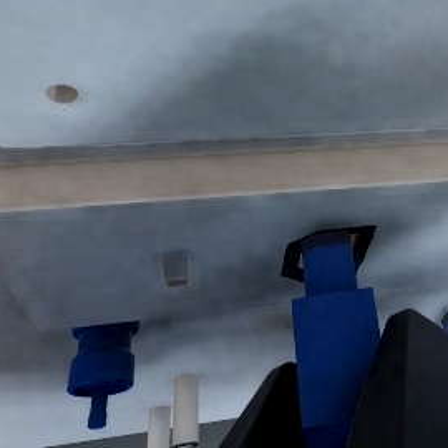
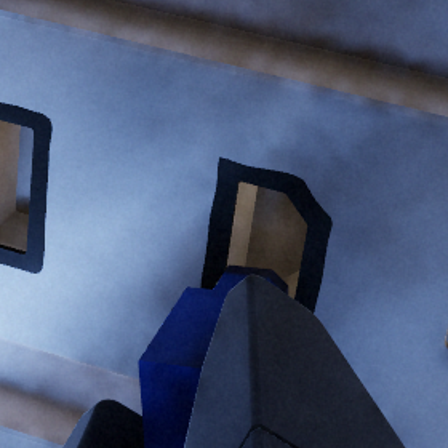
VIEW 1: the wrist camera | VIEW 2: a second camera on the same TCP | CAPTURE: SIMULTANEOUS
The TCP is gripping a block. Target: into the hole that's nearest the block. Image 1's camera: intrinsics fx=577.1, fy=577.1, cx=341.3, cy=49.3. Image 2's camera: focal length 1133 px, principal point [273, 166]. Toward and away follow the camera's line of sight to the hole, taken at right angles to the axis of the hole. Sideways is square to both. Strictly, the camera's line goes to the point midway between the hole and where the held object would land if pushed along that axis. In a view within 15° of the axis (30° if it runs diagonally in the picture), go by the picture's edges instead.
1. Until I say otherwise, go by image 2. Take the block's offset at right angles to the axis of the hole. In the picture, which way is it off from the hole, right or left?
right

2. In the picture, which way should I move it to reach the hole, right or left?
left

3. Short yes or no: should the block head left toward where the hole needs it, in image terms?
Yes

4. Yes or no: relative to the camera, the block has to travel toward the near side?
Yes
